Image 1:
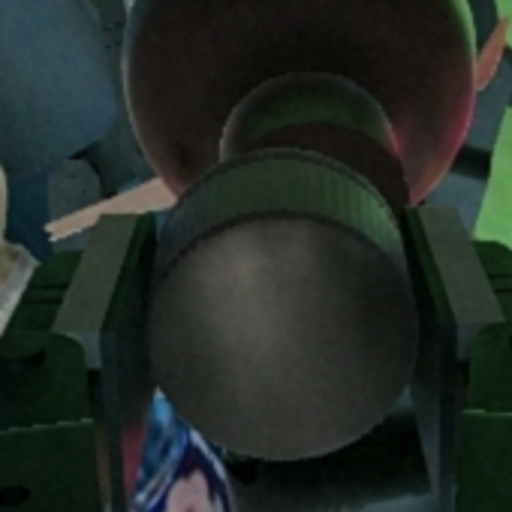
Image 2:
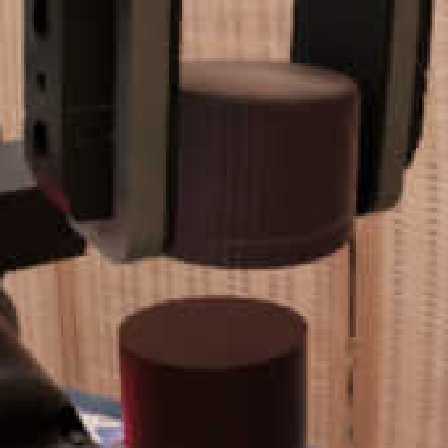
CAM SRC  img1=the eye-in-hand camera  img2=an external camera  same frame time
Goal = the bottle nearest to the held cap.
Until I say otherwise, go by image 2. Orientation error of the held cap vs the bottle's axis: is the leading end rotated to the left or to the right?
Left
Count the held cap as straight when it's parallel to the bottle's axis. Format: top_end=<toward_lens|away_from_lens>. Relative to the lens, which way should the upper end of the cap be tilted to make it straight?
top_end=away_from_lens
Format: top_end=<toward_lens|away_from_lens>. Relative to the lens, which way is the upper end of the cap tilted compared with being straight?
top_end=toward_lens
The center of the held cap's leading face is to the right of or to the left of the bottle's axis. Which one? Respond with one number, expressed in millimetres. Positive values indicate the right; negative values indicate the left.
4
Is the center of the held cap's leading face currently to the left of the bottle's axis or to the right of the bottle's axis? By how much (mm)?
4 mm right
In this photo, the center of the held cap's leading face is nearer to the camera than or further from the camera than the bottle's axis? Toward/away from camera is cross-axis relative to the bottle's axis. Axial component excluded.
Further
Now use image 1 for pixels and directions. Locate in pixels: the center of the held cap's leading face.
(280, 262)
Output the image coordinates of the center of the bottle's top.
(314, 210)
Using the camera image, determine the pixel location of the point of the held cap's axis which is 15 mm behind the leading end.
(281, 313)
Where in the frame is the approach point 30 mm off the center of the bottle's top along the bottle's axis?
(325, 322)
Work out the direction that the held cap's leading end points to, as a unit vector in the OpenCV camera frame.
[-0.01, -0.28, 0.96]
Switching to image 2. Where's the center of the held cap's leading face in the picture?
(239, 229)
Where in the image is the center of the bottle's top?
(212, 327)
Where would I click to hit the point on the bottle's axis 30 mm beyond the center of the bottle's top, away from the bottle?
(208, 127)
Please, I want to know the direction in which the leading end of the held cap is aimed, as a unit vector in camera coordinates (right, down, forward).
[-0.02, 0.99, 0.10]
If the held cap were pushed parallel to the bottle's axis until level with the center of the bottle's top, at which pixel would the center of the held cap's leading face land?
(241, 319)
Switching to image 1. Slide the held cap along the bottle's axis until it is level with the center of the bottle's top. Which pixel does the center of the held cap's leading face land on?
(278, 213)
